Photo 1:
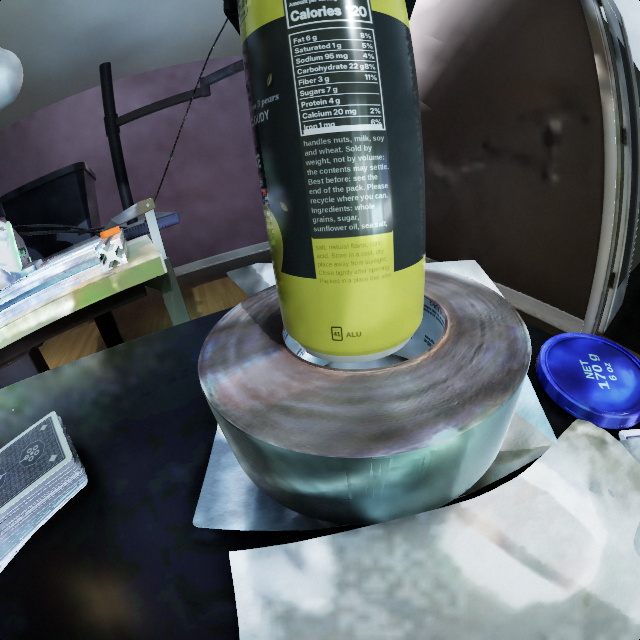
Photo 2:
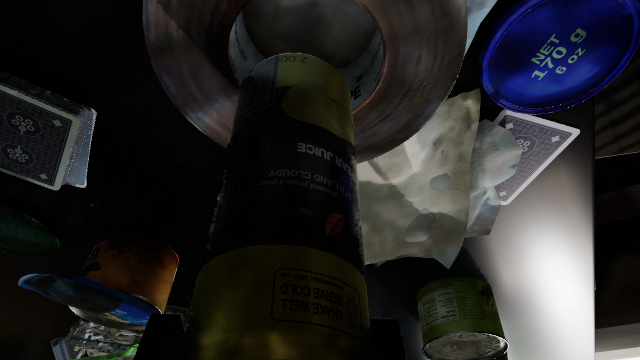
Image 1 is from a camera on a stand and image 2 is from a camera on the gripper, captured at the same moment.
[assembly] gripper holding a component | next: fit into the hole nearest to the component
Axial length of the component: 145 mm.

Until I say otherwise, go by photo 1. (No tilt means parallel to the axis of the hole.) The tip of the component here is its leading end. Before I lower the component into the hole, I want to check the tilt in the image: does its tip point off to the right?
No

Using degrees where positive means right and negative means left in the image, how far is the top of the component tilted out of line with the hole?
2°

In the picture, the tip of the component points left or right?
left

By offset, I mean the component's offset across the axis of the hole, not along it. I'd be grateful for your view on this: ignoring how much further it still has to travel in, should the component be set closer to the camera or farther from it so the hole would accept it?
farther

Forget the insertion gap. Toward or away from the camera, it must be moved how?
Away from the camera

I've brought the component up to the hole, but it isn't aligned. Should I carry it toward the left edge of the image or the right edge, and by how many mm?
The right edge, 4.4 mm

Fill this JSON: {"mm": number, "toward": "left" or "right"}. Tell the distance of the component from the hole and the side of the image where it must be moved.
{"mm": 4.4, "toward": "right"}
